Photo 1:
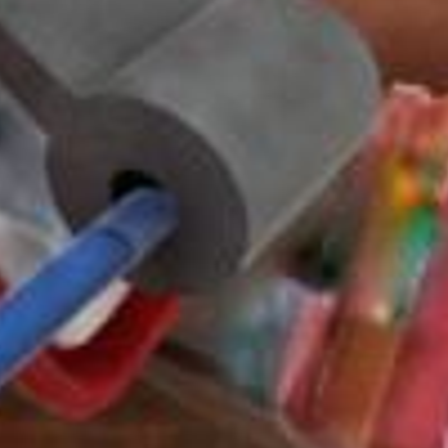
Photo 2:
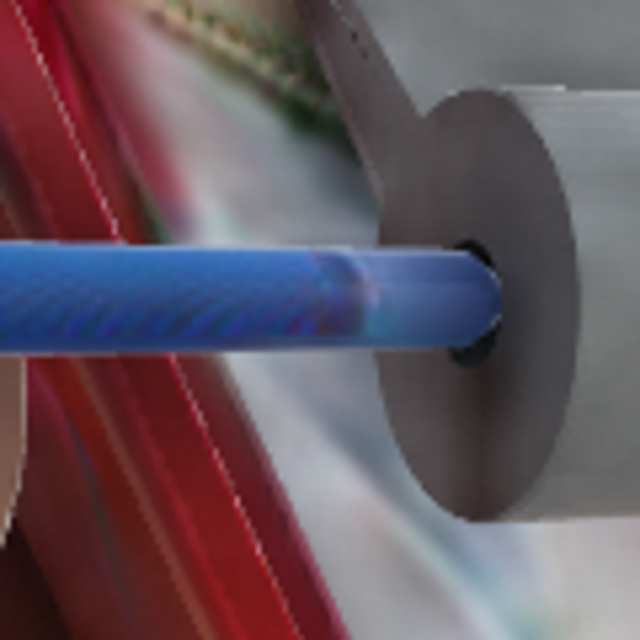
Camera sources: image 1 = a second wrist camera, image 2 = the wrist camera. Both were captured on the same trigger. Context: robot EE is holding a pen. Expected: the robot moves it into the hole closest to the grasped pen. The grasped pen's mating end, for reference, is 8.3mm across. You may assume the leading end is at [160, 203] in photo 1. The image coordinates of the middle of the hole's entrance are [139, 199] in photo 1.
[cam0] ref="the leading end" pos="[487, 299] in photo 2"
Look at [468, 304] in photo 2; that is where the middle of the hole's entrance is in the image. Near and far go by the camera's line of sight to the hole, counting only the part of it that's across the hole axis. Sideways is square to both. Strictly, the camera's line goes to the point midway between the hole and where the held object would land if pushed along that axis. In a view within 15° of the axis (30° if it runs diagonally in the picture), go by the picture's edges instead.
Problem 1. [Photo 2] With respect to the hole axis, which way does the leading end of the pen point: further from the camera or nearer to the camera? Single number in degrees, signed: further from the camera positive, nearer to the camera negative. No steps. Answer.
-1

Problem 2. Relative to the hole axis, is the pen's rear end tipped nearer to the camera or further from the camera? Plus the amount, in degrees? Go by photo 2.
Further, 1°

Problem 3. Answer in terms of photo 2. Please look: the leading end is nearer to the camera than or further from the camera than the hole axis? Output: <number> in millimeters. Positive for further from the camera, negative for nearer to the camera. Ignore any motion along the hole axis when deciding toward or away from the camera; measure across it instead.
-4.0

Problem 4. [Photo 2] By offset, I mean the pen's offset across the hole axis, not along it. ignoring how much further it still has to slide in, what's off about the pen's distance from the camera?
it's too close
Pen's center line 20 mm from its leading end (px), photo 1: [85, 267]
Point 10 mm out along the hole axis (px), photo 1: [104, 229]
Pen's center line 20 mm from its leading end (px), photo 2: [262, 299]
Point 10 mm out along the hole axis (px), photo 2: [361, 304]
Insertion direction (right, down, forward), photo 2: [0.90, 0.04, 0.43]
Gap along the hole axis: 0.4 mm
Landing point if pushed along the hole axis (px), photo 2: [492, 299]
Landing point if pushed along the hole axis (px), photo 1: [162, 201]
